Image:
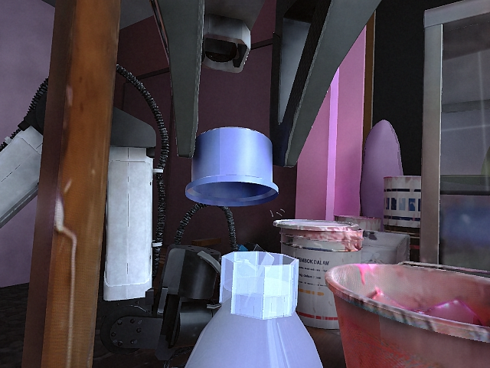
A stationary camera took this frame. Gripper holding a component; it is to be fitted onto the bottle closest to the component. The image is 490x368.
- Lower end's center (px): [232, 195]
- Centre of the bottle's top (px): [260, 257]
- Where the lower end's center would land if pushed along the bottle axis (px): [228, 256]

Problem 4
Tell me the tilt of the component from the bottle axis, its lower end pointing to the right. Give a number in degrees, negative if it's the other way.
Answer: 3

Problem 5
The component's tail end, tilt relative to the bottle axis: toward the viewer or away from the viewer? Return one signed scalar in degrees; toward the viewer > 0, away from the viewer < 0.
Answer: -15
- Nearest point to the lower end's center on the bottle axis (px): [263, 197]
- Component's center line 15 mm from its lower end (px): [232, 157]
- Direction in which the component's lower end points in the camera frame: [0.01, 0.95, -0.30]
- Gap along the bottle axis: 2.16 cm
